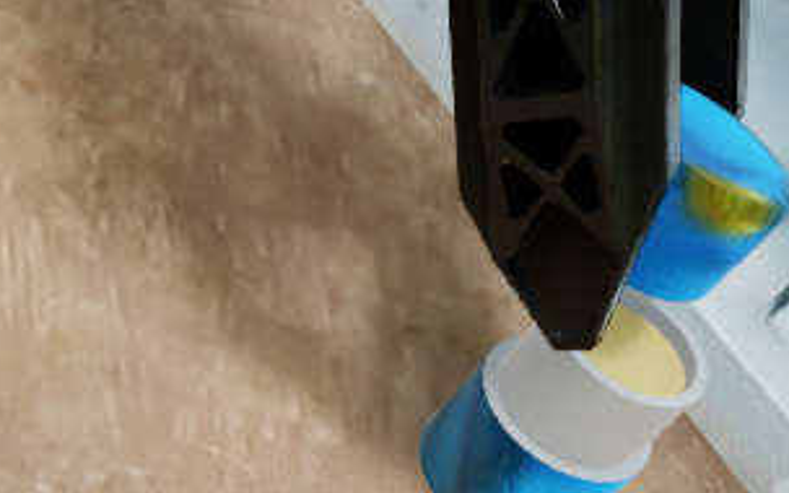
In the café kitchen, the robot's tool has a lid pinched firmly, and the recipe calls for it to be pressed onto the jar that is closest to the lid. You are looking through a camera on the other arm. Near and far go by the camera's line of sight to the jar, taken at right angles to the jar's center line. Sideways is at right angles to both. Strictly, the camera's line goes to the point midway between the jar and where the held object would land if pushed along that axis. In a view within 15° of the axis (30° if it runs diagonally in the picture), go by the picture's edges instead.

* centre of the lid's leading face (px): (617, 231)
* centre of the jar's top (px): (632, 341)
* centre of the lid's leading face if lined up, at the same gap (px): (683, 291)
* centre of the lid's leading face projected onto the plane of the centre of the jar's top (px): (569, 284)
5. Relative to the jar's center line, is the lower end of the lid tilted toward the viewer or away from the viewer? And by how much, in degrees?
toward, 11 degrees
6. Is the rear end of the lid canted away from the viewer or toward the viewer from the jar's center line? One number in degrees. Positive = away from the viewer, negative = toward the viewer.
11
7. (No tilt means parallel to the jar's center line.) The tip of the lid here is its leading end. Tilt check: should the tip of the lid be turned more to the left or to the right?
right
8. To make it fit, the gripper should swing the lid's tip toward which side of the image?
Right
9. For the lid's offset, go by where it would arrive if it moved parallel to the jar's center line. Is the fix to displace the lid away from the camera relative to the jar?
No
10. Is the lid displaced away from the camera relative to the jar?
Yes
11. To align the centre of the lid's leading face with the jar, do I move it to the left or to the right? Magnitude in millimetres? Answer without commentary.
right, 14 mm
